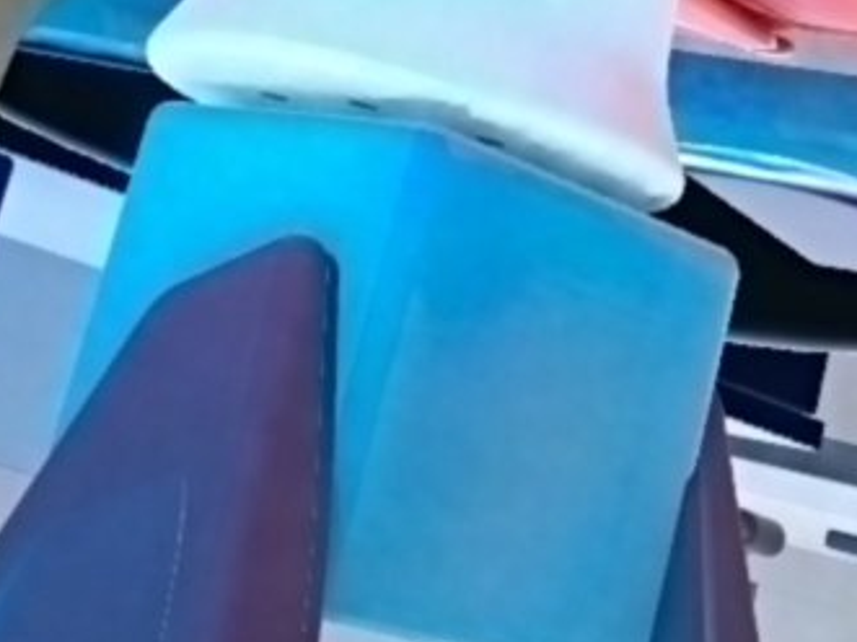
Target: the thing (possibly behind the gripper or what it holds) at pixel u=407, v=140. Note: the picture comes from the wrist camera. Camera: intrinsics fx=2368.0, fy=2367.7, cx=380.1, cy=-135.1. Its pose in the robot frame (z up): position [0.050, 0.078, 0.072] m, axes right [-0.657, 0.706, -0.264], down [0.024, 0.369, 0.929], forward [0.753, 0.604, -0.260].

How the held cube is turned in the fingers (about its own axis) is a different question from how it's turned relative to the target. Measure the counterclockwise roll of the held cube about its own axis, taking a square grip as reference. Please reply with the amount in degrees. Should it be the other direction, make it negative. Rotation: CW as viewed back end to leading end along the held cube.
-5
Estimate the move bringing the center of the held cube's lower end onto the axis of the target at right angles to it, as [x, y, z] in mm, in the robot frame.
[1.4, -2.0, 0.0]
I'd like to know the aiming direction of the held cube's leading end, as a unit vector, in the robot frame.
[0.00, 0.00, -1.00]
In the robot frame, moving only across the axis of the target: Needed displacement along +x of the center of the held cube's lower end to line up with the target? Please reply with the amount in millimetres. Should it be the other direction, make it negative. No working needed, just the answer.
1
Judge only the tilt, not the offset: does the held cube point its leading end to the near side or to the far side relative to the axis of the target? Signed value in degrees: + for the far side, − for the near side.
0
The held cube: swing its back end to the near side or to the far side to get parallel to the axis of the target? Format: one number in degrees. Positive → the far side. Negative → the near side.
0
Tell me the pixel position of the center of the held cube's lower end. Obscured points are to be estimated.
(446, 173)
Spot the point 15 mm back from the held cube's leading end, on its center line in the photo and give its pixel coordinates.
(371, 455)
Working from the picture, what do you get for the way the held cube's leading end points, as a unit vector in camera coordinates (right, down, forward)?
[0.26, -0.93, 0.26]
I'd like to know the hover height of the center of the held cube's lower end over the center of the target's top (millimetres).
1
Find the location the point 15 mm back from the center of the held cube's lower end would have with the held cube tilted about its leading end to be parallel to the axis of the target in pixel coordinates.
(371, 455)
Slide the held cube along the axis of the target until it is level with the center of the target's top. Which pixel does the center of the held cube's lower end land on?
(451, 154)
